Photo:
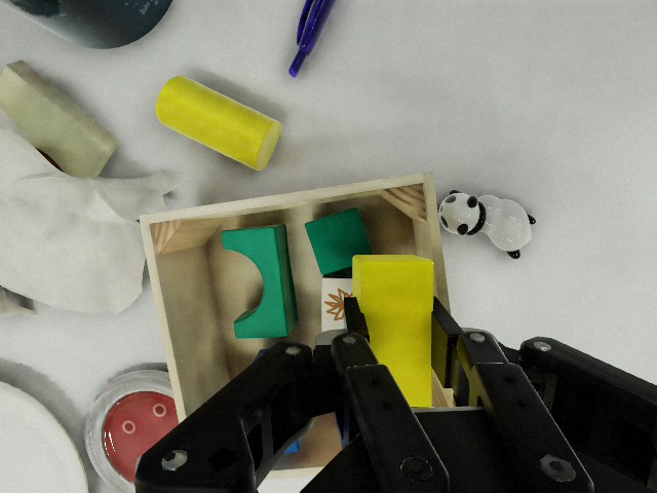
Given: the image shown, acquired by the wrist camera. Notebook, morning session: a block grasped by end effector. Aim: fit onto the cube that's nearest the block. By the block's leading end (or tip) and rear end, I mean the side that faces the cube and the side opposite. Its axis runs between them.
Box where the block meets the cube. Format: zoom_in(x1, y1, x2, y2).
zoom_in(270, 210, 490, 430)
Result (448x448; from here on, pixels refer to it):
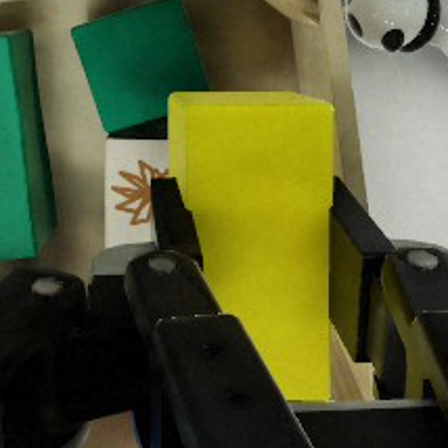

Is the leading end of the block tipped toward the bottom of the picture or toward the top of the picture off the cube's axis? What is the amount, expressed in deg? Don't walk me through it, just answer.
down, 3 degrees

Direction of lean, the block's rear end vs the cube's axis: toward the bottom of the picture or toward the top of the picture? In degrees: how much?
up, 3 degrees

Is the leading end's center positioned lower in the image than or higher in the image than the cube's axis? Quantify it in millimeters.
lower, 0.1 mm

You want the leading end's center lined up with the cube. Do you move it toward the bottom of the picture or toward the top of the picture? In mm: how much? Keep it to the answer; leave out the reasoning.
up, 0.1 mm

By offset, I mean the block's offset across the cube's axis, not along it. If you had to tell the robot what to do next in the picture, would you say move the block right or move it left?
I'd say move it left.

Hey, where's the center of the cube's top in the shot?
[163, 197]

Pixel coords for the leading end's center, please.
[231, 220]

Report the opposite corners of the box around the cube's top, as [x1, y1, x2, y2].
[103, 136, 226, 258]

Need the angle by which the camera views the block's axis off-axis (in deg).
17 degrees

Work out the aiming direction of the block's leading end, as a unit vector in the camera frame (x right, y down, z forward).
[-0.02, -0.06, 1.00]

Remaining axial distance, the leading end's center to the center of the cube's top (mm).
18.1 mm

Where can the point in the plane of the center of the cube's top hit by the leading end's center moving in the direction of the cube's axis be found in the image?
[227, 199]

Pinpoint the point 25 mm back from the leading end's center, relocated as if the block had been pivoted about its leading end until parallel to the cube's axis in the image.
[238, 256]
